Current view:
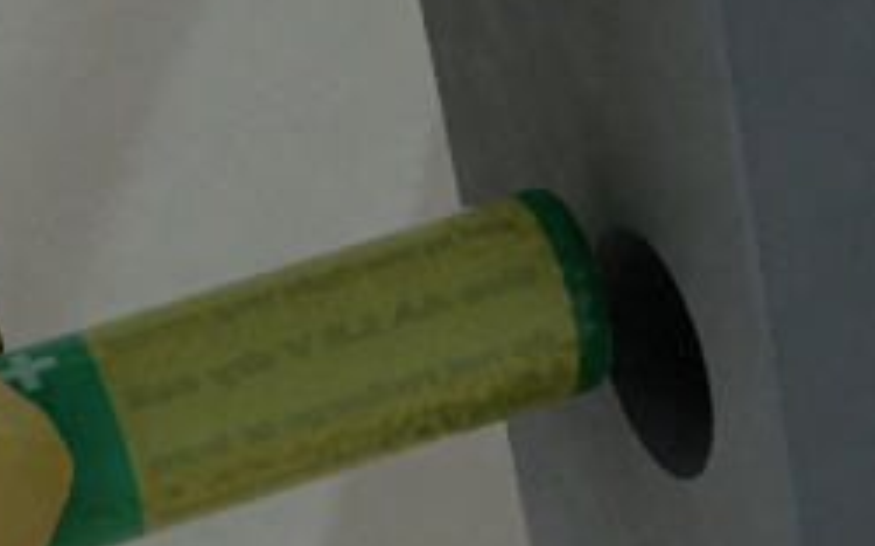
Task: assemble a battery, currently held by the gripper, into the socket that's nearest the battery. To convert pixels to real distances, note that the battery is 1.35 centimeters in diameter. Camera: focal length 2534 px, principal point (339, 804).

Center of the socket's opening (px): (650, 354)
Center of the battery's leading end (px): (579, 284)
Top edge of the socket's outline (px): (611, 226)
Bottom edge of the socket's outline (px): (689, 480)
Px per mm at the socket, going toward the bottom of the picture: 15.7
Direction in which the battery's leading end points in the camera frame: [0.93, -0.33, 0.17]
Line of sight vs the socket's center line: 69 degrees
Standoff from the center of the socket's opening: 2 mm
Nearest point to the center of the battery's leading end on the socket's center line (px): (622, 364)
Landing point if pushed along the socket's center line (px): (607, 275)
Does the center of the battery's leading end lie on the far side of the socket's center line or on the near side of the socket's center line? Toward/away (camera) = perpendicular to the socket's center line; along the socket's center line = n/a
Far side
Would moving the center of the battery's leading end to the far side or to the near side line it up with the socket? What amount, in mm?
3 mm to the near side
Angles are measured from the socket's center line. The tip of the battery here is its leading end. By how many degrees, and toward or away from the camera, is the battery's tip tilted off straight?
2 degrees, toward the camera.
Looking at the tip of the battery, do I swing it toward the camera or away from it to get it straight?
Away
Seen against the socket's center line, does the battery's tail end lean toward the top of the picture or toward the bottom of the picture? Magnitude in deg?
1 degree up
